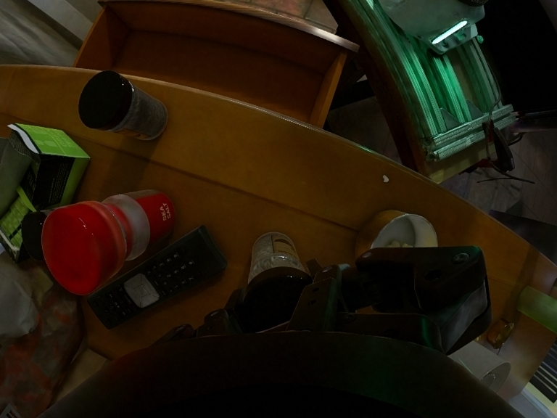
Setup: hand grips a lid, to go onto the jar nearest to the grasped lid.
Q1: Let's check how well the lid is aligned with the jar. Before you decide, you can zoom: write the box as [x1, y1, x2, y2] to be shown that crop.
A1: [180, 200, 360, 380]
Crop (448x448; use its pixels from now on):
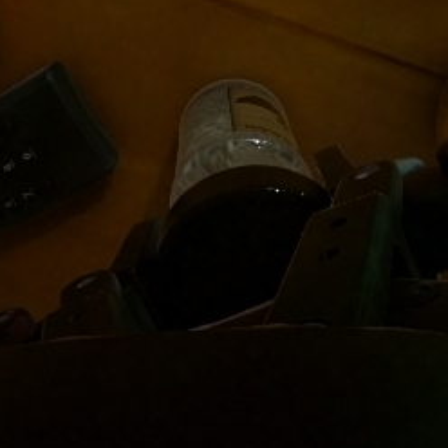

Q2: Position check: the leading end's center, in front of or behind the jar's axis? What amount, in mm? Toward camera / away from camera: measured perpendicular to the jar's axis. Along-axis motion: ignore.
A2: 8 mm in front

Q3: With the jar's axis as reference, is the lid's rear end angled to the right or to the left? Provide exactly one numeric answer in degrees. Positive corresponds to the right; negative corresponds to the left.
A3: -1

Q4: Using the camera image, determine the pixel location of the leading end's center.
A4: (254, 252)

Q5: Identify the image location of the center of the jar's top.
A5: (244, 209)

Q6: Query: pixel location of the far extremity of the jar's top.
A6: (253, 270)

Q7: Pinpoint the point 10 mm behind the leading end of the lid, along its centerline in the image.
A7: (257, 274)

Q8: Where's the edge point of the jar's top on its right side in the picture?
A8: (318, 197)

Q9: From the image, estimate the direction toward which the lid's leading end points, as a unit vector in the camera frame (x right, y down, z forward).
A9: [-0.05, -0.14, 0.99]

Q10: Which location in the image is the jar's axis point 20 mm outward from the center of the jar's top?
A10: (249, 242)

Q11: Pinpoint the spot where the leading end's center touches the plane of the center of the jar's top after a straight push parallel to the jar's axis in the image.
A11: (244, 186)
